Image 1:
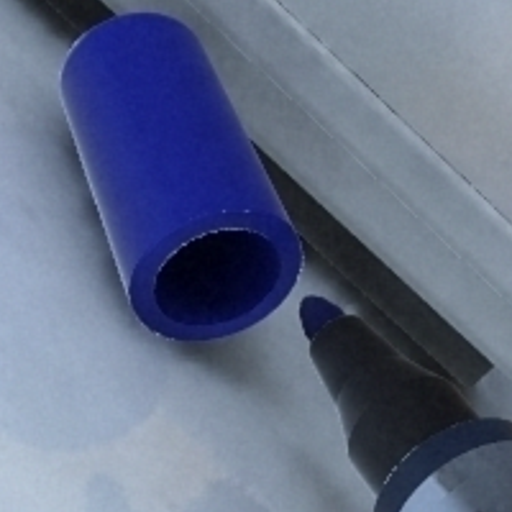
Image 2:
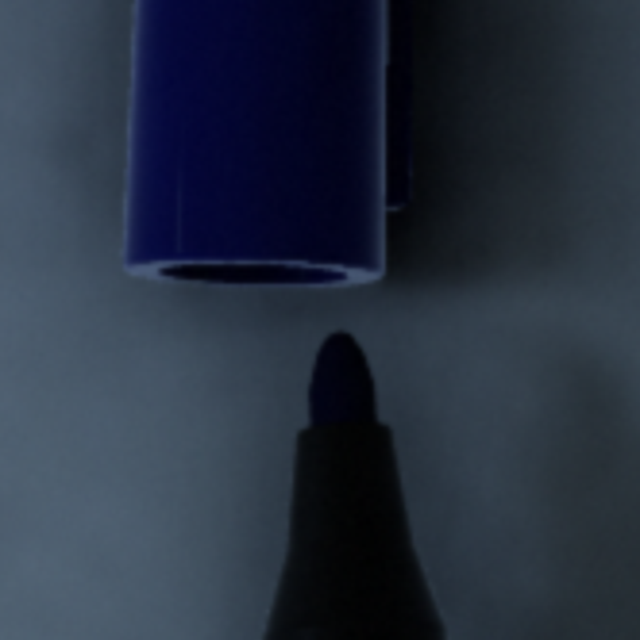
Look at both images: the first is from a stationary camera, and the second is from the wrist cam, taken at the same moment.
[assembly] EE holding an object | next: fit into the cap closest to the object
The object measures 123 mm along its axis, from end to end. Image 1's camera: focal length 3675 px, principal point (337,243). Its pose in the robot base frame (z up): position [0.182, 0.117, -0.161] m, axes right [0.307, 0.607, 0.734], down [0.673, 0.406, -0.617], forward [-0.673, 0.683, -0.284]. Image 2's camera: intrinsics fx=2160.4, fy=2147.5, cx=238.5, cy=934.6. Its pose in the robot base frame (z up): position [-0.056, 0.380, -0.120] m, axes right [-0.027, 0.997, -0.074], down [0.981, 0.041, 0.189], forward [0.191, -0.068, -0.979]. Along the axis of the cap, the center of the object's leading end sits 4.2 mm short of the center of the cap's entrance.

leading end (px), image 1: (305,299)
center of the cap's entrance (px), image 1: (217,278)
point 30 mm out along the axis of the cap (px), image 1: (305,487)
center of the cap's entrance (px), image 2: (253,274)
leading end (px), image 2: (338,330)
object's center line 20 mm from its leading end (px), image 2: (353,619)
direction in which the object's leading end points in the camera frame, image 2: [-0.05, -1.00, -0.02]
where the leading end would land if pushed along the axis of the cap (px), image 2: (341,267)
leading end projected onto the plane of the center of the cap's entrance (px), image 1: (293,271)
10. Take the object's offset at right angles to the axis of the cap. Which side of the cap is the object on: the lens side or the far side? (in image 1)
the far side
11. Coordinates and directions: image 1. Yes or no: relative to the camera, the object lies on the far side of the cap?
Yes
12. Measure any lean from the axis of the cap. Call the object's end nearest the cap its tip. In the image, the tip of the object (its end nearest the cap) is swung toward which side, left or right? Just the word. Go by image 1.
left
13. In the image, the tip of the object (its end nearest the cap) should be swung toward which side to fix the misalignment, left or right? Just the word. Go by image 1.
right
